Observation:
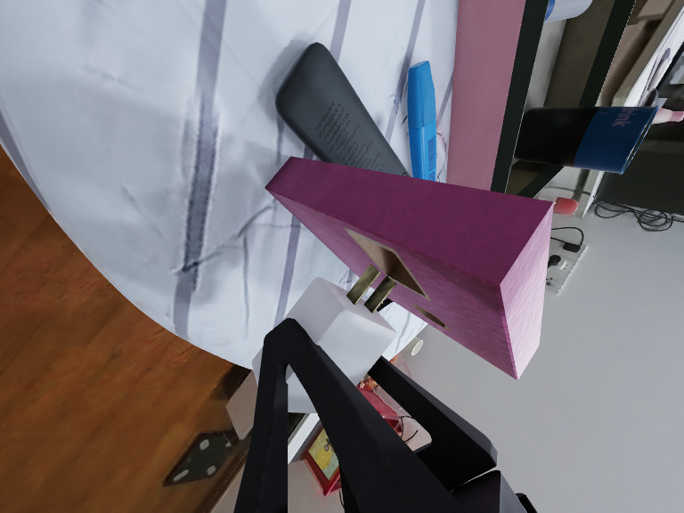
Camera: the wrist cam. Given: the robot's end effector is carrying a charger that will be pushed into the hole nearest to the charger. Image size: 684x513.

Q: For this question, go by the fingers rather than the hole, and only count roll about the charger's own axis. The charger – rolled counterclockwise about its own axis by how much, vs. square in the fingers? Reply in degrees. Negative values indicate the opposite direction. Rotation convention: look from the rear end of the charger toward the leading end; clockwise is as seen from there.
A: 14
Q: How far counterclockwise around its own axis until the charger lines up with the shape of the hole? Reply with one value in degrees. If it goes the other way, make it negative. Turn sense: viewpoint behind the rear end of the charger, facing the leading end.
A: -5
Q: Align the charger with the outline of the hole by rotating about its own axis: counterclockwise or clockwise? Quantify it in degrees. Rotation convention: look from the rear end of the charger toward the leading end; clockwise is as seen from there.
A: clockwise, 5°
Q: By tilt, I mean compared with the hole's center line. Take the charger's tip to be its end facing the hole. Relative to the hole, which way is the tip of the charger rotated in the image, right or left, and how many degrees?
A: Right, 2 degrees
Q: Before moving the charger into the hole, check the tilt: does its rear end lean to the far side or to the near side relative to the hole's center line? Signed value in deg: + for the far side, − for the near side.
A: 12
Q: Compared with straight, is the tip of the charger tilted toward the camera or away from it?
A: The tip is tilted 12° toward the camera.
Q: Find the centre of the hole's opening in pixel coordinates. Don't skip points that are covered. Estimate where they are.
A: (389, 266)
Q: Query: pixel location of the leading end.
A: (384, 274)
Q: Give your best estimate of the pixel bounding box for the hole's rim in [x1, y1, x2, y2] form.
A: [349, 232, 426, 297]
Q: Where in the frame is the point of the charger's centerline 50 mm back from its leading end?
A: (312, 364)
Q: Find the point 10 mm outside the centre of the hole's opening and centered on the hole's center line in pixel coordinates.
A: (376, 285)
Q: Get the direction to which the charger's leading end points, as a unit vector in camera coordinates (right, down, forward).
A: [0.61, -0.79, -0.09]
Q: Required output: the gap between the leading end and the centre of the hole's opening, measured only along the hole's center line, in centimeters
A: 0.45 cm
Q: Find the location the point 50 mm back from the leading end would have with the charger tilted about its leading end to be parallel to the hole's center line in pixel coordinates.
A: (310, 375)
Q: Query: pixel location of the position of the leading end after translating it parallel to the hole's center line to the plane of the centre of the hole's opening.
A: (390, 265)
